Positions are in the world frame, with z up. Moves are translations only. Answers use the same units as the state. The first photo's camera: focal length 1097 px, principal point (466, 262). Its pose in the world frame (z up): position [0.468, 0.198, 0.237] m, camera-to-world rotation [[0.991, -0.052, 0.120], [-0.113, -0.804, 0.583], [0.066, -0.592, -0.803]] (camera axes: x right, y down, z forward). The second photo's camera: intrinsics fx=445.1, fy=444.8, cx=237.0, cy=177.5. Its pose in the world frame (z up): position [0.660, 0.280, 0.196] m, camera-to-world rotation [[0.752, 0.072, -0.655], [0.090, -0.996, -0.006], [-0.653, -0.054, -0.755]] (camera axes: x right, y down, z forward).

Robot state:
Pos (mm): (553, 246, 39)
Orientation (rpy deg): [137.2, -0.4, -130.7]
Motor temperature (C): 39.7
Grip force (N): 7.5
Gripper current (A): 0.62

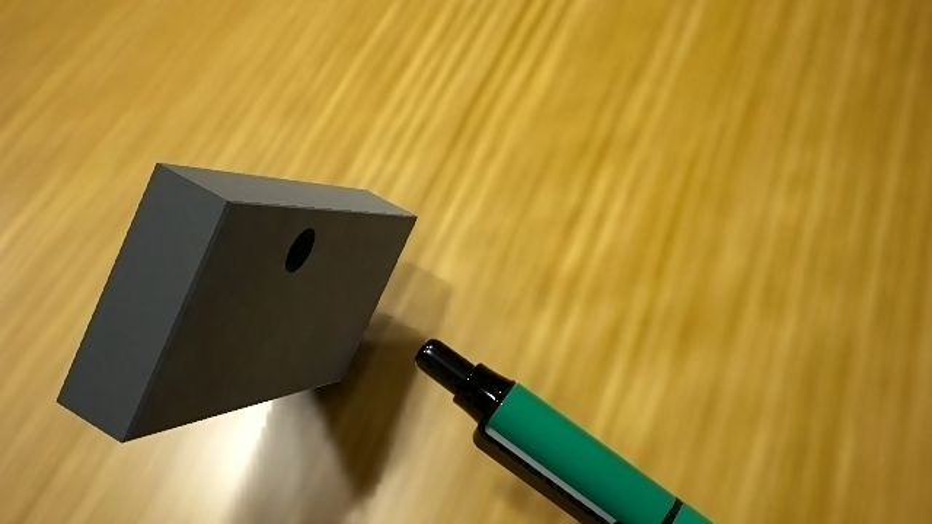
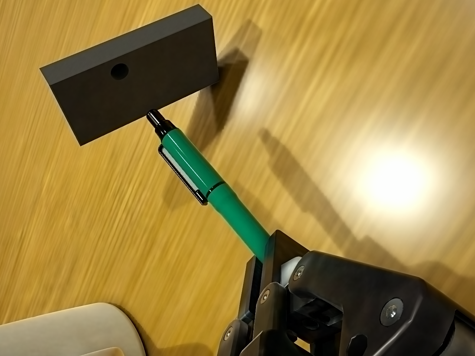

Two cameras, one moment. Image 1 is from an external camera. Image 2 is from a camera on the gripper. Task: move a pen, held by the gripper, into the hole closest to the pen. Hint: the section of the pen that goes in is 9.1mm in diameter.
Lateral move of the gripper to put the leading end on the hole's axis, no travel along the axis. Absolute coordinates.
(555, 249, 44)
